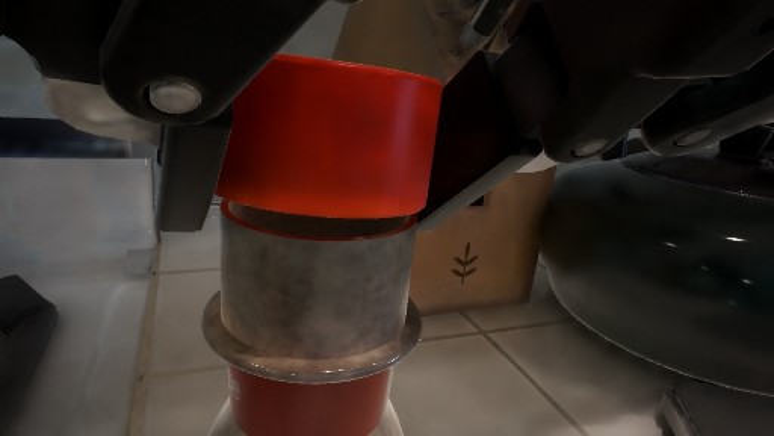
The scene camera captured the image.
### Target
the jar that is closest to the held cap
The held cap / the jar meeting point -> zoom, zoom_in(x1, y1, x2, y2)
zoom_in(120, 0, 500, 380)
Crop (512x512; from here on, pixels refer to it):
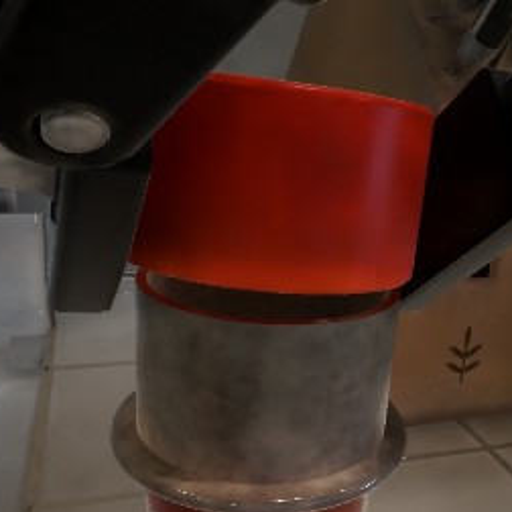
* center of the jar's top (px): [271, 278]
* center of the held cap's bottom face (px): [267, 257]
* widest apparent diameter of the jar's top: 266 px
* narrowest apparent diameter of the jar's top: 78 px
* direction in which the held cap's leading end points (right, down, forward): [-0.12, 0.97, 0.23]
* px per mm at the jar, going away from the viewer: 2.0
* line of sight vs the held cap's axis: 79 deg
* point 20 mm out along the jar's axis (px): [280, 136]
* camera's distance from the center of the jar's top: 9.5 cm
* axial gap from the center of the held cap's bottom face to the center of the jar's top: 2.4 mm
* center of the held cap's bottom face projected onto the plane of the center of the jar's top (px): [267, 273]
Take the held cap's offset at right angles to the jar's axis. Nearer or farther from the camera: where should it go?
nearer
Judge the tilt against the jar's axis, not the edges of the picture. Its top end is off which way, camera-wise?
Away from the camera.
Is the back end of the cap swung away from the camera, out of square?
Yes
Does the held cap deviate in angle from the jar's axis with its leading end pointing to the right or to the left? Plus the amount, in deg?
2 deg left
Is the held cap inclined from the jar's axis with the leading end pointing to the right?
no
